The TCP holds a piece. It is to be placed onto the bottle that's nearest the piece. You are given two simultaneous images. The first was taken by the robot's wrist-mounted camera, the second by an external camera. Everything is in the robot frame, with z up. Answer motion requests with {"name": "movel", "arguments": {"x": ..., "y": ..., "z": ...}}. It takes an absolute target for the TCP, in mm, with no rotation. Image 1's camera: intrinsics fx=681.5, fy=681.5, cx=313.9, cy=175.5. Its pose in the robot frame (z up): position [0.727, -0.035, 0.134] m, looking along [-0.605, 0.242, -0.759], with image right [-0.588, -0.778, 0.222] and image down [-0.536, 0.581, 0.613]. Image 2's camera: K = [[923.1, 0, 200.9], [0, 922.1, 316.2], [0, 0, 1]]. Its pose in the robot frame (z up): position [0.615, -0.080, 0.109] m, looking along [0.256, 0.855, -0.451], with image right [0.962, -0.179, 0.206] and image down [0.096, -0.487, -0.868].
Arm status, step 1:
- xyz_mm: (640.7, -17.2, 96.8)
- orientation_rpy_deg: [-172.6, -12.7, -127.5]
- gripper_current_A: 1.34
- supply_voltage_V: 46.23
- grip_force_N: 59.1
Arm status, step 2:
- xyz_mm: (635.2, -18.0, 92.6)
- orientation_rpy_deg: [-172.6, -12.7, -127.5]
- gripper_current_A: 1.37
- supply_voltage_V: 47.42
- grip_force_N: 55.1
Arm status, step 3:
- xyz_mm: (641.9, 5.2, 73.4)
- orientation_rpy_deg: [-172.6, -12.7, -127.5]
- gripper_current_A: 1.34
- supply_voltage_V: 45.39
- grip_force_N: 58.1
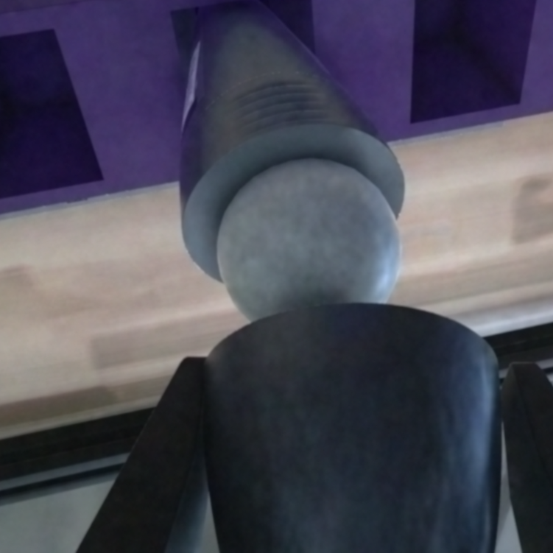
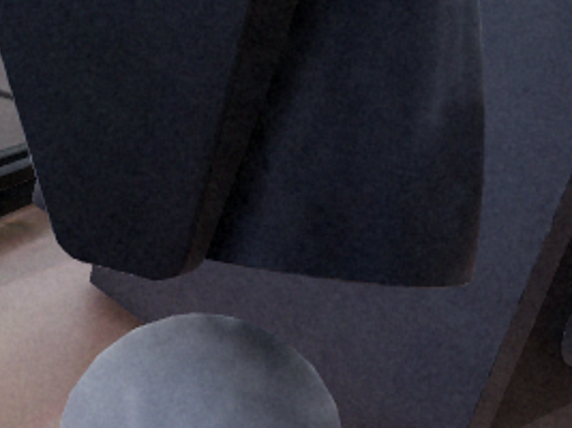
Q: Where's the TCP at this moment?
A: (641.9, 5.2, 73.4)

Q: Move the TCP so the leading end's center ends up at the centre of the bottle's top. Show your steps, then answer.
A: Now at (641.9, 5.2, 73.4)
Move by (0.4, -0.5, -11.7)
x: 641.9 + 0.4 = 642.3
y: 5.2 - 0.5 = 4.7
z: 73.4 - 11.7 = 61.7
Answer: {"name": "movel", "arguments": {"x": 642.3, "y": 4.7, "z": 61.7}}
